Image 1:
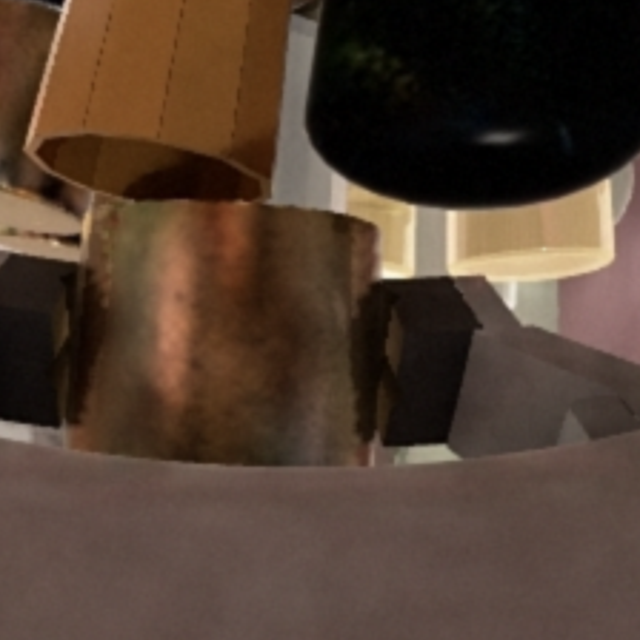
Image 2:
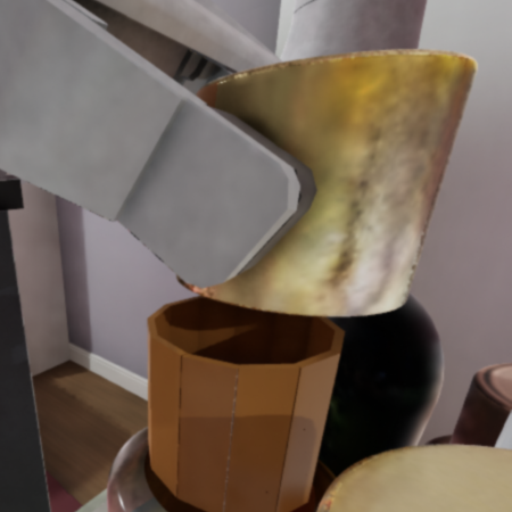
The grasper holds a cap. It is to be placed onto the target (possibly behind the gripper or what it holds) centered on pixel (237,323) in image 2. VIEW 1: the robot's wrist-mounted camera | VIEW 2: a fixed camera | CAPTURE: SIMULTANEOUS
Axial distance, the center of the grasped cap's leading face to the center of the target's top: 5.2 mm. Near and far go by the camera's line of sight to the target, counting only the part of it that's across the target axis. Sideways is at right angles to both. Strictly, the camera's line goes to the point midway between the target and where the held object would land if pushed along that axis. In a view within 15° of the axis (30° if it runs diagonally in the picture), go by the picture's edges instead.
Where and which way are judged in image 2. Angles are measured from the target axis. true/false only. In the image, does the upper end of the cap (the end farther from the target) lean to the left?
false

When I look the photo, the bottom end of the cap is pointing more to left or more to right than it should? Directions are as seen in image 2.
left

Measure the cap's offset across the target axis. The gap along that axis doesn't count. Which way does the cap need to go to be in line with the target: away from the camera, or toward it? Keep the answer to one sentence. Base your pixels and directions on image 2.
It needs to go toward the camera.

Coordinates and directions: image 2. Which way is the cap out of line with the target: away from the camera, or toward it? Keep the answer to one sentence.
It is out of line away from the camera.

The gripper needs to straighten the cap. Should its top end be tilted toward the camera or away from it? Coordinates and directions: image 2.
toward

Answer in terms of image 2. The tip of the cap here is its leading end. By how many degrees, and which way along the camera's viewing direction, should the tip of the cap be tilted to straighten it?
3° away from the camera
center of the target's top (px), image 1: (148, 178)
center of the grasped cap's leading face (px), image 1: (233, 231)
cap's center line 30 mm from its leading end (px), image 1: (220, 448)
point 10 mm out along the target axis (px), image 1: (136, 249)
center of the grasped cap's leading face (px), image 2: (278, 282)
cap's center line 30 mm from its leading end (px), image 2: (309, 114)
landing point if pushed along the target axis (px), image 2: (274, 306)
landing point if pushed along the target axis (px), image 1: (237, 195)
